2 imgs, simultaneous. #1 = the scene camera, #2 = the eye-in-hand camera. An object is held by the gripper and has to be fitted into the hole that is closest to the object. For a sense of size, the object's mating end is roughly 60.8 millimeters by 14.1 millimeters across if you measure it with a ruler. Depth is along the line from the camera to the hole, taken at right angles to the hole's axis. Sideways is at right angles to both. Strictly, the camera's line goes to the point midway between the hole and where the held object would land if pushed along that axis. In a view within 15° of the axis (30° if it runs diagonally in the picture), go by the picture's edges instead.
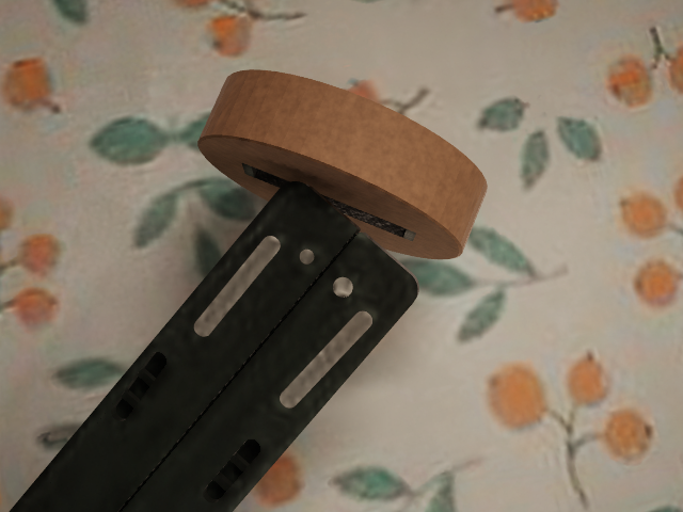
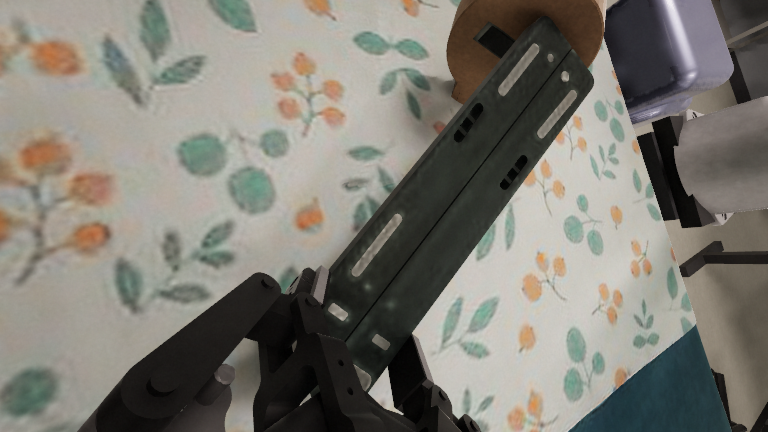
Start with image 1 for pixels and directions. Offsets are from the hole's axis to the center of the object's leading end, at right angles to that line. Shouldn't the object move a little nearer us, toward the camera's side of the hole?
No
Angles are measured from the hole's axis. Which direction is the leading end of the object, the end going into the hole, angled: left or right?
right
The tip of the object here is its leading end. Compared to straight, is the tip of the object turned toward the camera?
Yes
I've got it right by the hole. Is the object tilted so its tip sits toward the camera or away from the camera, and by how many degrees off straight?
Tip toward the camera, 15°
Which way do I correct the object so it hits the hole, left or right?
left
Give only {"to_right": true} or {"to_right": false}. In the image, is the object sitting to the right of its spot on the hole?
{"to_right": true}
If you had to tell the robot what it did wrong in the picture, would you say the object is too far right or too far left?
I'd say it's too far right.
